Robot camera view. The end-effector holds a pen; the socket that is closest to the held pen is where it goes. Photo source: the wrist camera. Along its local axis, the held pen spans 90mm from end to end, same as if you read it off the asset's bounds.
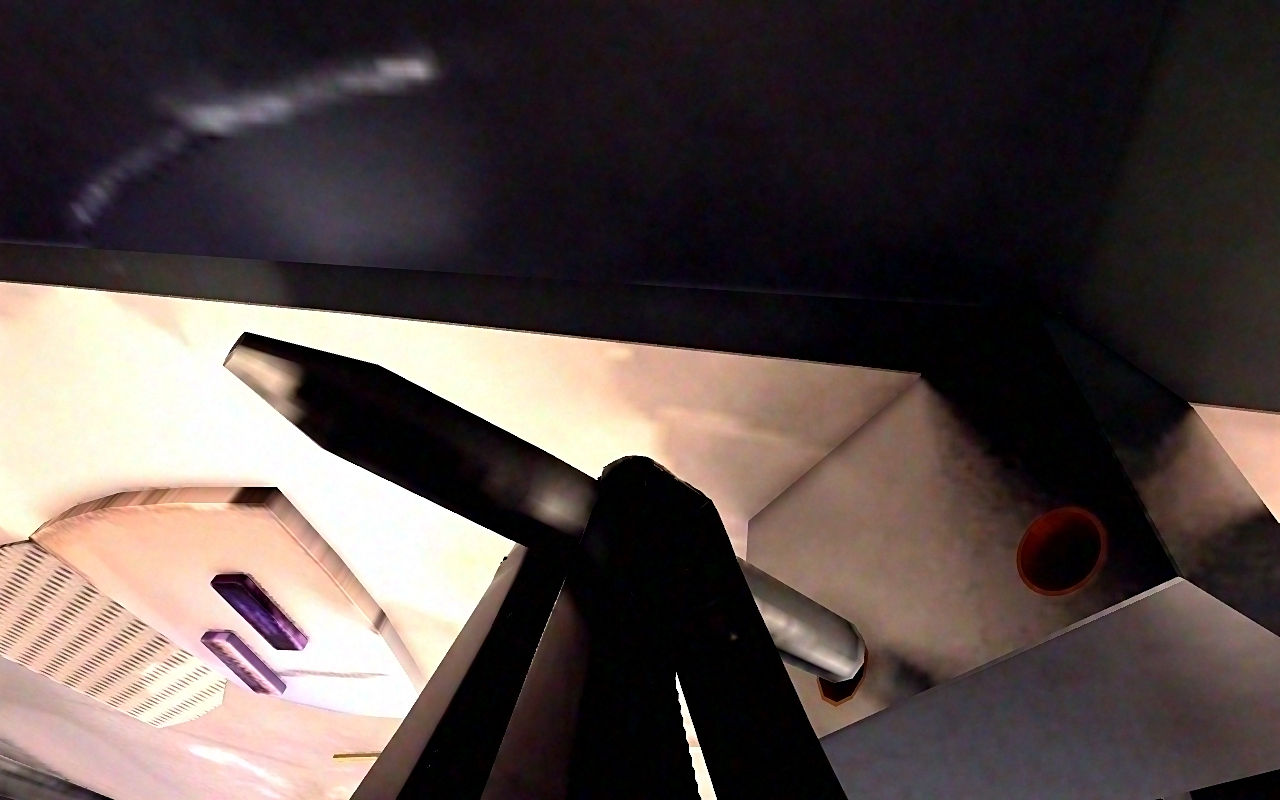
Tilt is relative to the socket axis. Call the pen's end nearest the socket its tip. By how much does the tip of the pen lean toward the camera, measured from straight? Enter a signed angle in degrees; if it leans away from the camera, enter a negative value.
-25°
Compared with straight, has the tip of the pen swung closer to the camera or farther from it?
farther
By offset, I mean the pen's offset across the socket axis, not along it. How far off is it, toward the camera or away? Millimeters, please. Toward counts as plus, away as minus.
+2.9 mm
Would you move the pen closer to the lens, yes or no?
No
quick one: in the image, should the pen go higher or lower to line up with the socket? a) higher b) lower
b
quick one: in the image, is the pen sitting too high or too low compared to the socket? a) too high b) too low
a
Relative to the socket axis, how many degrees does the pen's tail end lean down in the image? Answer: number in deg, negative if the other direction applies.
0
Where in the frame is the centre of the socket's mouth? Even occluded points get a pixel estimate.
(841, 666)
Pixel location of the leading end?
(836, 649)
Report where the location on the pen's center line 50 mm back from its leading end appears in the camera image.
(614, 538)
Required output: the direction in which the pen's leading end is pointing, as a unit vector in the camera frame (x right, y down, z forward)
[0.66, 0.47, 0.59]
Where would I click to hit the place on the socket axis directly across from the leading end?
(821, 656)
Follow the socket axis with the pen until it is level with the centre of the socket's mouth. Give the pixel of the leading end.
(857, 660)
